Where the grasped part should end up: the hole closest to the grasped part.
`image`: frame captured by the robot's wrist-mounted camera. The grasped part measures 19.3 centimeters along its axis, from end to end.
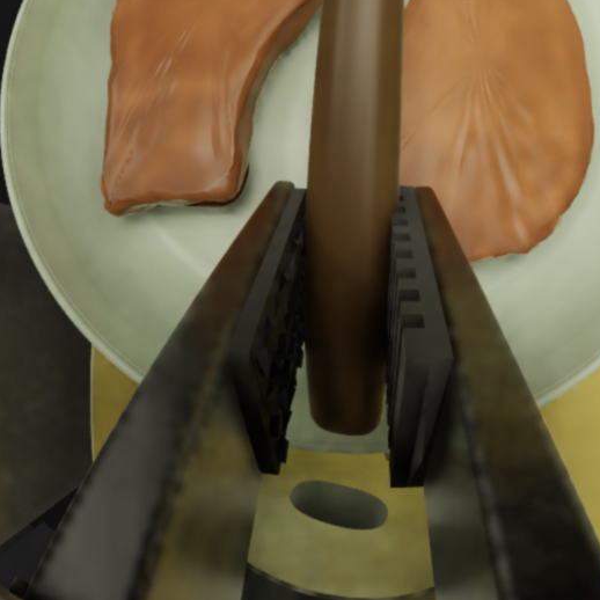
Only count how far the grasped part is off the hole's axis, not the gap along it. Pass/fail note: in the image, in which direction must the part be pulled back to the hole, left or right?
Right
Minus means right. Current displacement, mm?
2 mm
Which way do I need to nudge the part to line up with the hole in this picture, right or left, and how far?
Right, 2 mm
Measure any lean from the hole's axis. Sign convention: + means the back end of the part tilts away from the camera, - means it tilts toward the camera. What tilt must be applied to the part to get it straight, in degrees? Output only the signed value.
+21
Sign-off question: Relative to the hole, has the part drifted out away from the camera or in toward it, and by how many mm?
Out away from the camera, 2 mm
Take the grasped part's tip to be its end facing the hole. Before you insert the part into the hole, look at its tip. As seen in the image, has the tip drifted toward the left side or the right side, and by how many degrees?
The right side, 9 degrees
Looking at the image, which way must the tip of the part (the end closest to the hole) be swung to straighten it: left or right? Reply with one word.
left
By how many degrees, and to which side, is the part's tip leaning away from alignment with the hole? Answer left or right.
9 degrees, right
